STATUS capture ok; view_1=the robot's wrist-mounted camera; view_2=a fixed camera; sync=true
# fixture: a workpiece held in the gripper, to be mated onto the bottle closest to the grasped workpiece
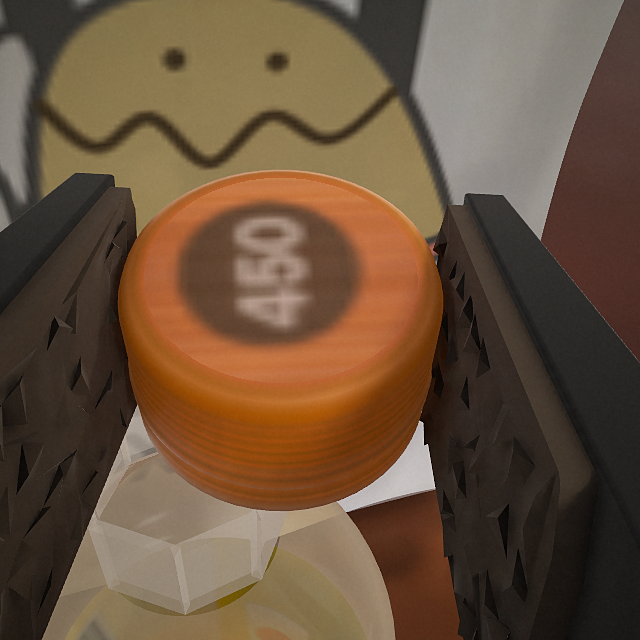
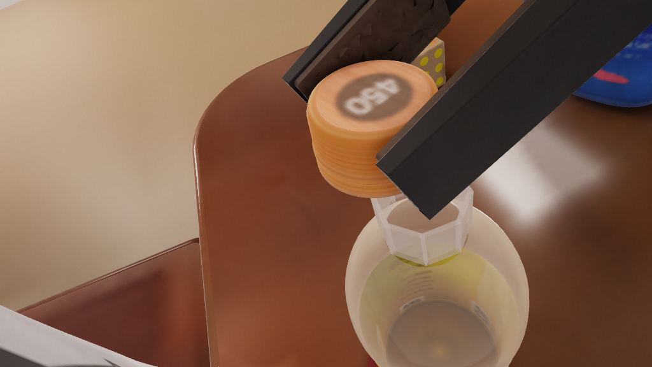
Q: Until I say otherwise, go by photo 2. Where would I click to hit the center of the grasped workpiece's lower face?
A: (376, 152)
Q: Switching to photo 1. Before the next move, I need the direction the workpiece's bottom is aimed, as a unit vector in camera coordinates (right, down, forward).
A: [-0.04, 0.62, 0.79]
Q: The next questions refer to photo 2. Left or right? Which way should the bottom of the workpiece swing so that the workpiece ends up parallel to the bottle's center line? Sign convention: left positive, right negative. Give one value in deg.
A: -5
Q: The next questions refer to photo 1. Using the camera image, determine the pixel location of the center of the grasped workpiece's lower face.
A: (282, 380)
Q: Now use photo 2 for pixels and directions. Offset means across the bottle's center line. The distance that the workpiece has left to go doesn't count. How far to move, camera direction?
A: 8.5 mm toward the camera.
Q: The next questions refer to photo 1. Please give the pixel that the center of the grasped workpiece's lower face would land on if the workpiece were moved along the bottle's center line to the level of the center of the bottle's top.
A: (281, 434)
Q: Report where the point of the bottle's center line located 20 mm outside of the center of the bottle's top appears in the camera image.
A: (162, 340)
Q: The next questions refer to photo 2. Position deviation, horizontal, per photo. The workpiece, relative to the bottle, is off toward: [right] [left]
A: Left
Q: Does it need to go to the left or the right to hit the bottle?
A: right
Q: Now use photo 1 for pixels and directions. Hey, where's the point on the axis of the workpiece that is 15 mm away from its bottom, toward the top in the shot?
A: (282, 295)
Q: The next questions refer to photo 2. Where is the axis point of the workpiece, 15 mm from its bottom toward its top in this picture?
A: (372, 107)
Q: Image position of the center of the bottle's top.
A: (420, 194)
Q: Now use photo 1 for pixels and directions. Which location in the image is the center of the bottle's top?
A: (179, 452)
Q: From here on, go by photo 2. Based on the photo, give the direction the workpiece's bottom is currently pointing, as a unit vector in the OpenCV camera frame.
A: [0.17, 0.65, 0.74]
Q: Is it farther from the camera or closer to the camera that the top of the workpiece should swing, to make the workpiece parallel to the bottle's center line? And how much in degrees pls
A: Closer, 2°
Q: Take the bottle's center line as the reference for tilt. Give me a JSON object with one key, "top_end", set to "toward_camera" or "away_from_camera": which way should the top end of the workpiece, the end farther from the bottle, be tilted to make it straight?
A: {"top_end": "toward_camera"}
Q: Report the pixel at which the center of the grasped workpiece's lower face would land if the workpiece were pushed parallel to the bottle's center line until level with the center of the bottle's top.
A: (382, 176)
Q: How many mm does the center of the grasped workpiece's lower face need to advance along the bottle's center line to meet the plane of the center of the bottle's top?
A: 10.4 mm
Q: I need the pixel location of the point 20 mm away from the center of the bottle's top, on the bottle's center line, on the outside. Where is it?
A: (413, 143)
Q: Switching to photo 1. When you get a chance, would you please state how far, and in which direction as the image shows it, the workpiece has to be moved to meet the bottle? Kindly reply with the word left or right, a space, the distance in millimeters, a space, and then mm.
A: left 12.4 mm
